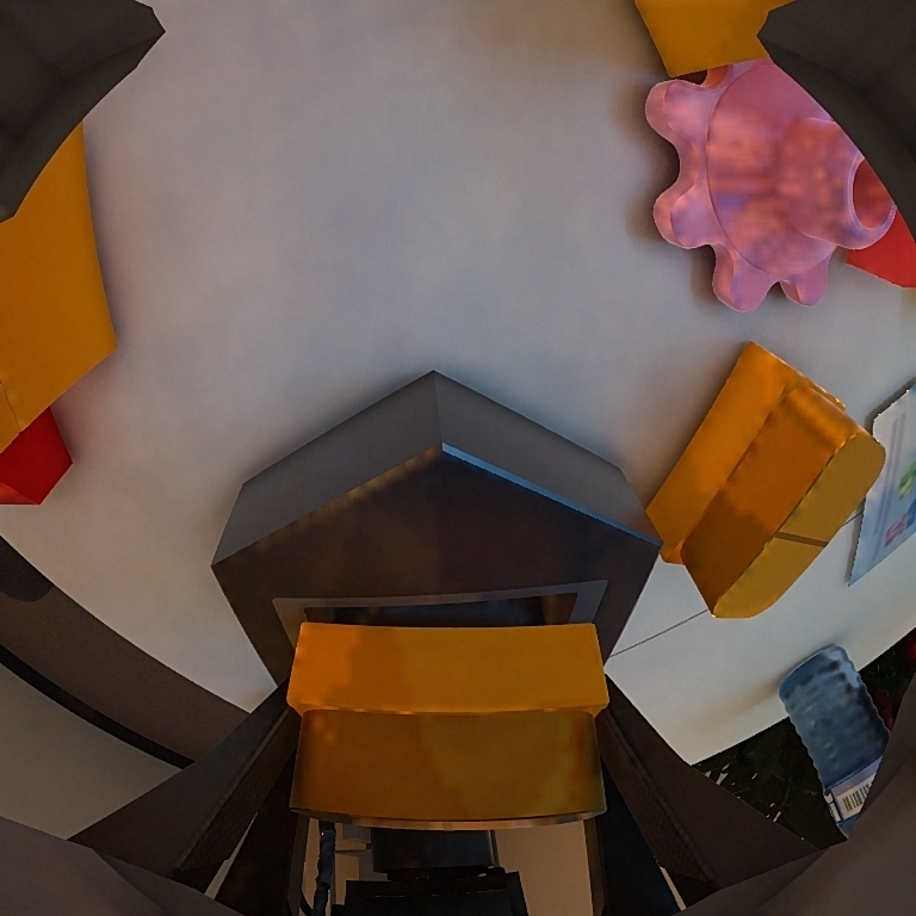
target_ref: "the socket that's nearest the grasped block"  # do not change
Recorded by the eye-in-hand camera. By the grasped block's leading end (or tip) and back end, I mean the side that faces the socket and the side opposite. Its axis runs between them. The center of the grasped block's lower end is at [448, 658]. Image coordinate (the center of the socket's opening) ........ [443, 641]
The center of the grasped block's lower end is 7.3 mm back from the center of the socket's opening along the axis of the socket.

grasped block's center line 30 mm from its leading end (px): [447, 783]
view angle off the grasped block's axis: 65°
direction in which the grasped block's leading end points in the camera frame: [-0.01, -0.64, 0.77]
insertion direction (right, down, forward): [-0.10, -0.57, 0.81]
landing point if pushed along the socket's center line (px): [445, 632]
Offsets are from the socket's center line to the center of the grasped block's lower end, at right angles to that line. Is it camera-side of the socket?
Yes.
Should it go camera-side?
No.
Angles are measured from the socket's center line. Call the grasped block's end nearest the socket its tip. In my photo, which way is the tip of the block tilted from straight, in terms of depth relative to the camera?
Toward the camera
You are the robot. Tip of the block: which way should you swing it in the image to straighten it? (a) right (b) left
b
